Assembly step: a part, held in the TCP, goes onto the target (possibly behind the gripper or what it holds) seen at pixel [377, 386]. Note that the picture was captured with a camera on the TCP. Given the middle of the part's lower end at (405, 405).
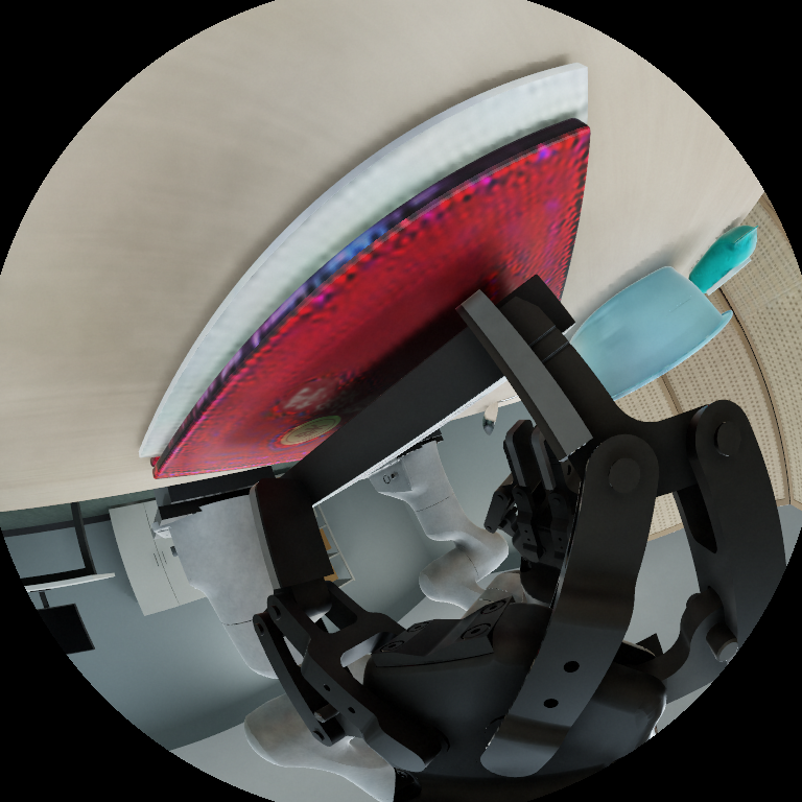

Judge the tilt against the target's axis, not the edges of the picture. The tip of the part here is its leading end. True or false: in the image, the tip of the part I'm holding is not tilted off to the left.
False
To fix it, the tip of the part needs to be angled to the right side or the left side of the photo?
It needs to be angled to the right side.
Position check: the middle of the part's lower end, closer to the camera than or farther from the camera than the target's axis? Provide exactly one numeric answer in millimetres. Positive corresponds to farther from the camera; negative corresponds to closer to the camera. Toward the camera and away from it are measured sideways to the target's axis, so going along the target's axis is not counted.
-1.5
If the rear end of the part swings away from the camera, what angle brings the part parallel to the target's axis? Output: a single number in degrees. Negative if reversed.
-4
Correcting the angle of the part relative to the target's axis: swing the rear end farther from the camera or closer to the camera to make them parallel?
closer
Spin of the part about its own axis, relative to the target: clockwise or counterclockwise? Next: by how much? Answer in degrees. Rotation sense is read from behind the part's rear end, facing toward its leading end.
3 degrees counterclockwise
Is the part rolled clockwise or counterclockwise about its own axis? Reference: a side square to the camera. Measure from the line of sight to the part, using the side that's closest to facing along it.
counterclockwise
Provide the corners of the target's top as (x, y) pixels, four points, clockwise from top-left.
(152, 480), (593, 123), (560, 318), (324, 456)
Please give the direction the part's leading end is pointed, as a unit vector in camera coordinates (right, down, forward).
[-0.55, -0.82, 0.16]
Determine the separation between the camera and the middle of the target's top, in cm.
14.5 cm
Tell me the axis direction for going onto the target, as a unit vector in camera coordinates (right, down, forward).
[-0.42, -0.87, 0.24]
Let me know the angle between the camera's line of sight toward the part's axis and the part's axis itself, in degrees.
82
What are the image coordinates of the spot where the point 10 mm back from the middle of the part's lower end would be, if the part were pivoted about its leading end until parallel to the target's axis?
(414, 424)
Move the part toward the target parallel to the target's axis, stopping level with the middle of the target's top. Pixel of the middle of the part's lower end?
(392, 377)
